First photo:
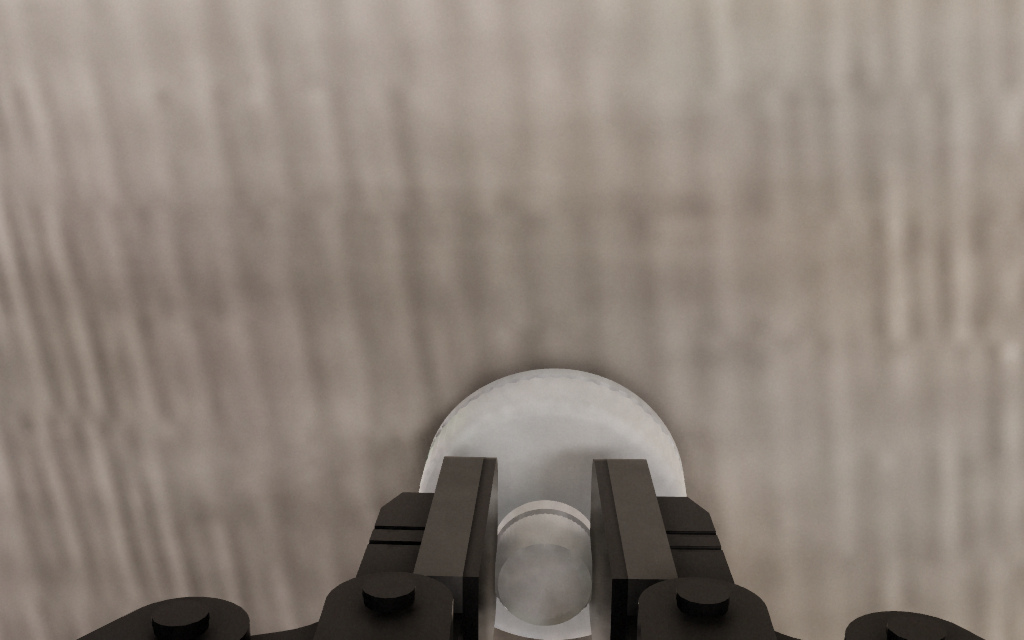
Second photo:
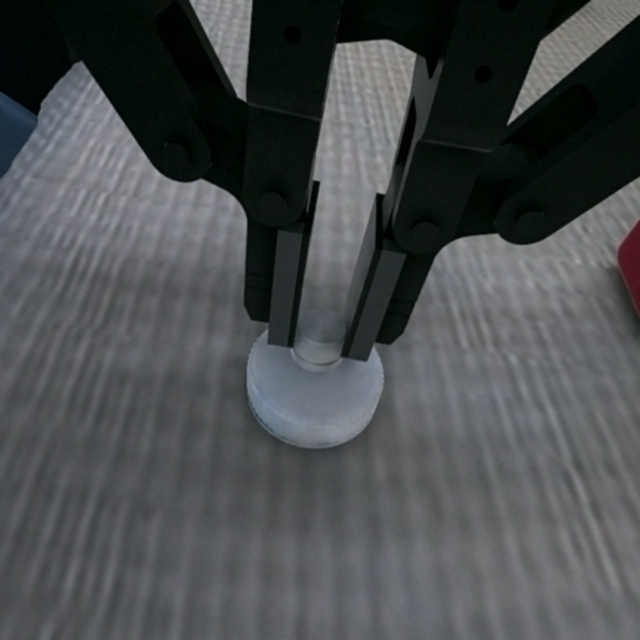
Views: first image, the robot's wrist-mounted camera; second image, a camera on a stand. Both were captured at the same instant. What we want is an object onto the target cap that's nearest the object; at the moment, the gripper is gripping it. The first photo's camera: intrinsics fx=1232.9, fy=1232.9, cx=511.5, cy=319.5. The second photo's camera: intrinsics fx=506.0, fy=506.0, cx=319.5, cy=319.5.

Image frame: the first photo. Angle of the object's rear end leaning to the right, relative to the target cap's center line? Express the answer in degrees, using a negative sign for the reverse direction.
0.8

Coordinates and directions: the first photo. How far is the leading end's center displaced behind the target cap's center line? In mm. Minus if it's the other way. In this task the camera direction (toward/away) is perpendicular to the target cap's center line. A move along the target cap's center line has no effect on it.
0

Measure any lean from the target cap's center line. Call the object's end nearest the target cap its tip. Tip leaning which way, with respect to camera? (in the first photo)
Away from the camera.

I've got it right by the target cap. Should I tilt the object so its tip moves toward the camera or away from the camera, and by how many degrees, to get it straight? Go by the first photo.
Tip toward the camera, 1.6°
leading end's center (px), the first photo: (545, 547)
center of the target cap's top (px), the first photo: (550, 528)
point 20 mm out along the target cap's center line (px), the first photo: (547, 606)
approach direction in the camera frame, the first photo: [0.05, -0.32, 0.94]
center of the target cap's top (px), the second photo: (317, 363)
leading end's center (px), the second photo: (317, 351)
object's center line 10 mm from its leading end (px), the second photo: (322, 326)
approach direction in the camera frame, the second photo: [-0.12, 0.65, 0.75]
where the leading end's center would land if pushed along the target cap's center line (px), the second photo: (314, 363)
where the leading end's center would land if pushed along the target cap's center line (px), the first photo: (546, 527)
